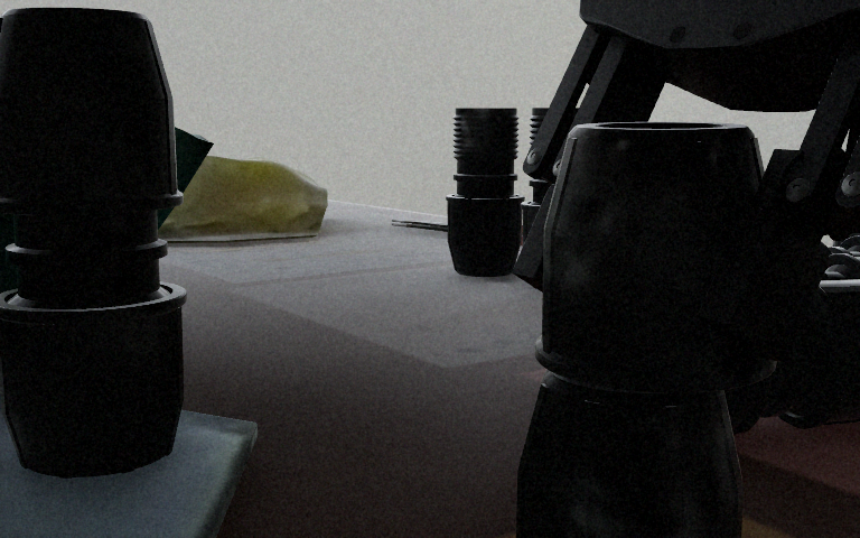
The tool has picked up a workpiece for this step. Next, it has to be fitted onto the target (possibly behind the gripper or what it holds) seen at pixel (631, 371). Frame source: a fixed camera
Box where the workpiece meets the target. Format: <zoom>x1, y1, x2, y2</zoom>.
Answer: <zoom>470, 80, 850, 460</zoom>
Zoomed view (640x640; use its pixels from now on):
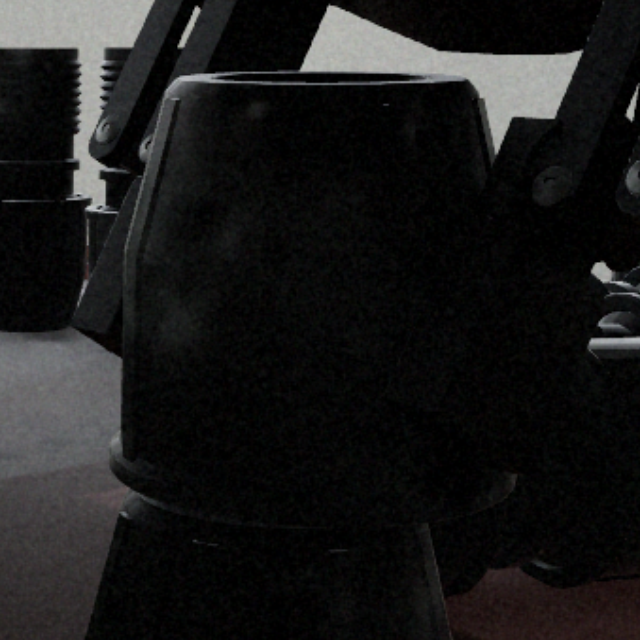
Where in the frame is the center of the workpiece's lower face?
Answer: (307, 469)
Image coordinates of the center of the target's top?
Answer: (272, 491)
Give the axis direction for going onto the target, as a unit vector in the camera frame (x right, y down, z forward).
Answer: [0.00, 0.99, 0.15]
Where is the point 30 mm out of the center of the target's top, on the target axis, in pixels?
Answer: (280, 235)
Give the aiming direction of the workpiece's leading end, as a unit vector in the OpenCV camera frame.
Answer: [0.01, 0.98, 0.18]
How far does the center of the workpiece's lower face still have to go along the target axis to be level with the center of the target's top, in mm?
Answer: 2 mm
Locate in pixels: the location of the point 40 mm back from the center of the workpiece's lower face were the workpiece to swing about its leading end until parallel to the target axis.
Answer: (319, 129)
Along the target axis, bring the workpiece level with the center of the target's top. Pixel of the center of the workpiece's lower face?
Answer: (306, 485)
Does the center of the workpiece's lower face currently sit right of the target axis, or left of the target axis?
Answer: Right
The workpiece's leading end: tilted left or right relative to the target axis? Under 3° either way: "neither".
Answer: neither
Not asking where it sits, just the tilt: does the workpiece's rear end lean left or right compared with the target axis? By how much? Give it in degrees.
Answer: 0°
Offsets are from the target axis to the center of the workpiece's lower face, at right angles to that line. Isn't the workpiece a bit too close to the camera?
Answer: No
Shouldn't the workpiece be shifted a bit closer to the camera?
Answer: Yes
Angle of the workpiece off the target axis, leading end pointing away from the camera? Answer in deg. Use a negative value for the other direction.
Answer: 2
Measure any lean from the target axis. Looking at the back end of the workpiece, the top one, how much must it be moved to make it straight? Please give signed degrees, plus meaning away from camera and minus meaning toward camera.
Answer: +2°
